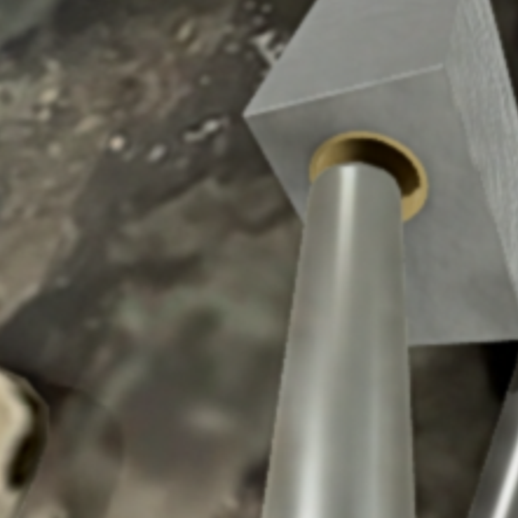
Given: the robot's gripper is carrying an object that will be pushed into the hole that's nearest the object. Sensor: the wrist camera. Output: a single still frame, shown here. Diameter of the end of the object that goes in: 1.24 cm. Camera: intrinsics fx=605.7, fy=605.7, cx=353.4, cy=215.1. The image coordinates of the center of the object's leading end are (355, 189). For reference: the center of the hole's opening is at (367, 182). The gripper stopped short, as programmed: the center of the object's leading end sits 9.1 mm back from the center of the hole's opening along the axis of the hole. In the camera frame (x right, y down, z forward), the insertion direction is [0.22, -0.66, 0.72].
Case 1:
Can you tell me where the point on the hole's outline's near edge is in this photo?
(381, 140)
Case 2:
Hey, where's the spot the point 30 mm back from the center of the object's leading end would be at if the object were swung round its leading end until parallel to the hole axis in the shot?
(272, 428)
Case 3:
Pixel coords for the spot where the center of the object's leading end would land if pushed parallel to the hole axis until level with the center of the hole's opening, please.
(371, 143)
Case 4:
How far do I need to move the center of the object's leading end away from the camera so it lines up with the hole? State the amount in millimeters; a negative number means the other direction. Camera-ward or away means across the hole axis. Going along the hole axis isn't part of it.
6
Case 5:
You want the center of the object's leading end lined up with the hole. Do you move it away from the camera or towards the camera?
Away
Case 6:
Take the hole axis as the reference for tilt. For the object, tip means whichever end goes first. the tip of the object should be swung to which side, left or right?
right
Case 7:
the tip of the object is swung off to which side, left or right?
left
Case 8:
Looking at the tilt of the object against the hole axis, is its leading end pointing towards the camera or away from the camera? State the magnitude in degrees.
Towards, 8.1°
